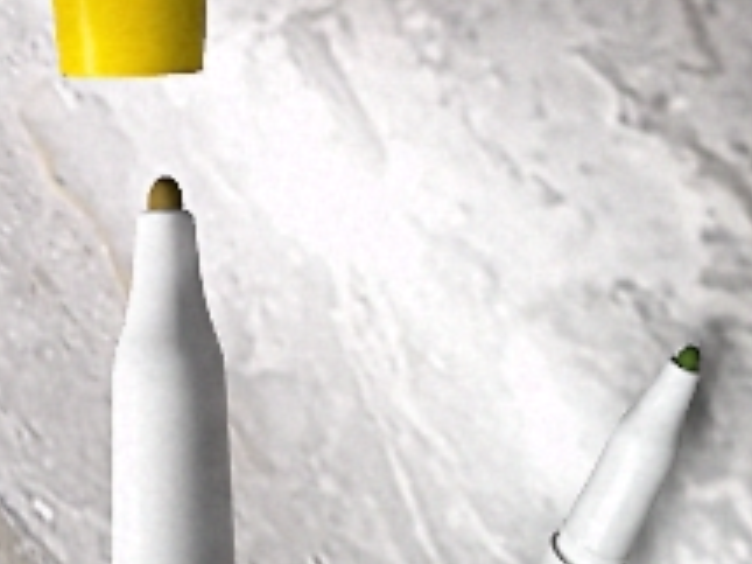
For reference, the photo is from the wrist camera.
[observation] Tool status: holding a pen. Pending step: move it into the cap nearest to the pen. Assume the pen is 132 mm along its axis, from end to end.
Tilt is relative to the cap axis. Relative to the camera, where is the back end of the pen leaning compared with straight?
Toward the camera

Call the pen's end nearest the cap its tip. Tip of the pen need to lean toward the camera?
Yes

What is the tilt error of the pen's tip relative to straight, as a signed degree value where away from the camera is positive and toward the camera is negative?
+15.9°

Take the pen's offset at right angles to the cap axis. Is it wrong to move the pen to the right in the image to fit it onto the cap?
Yes
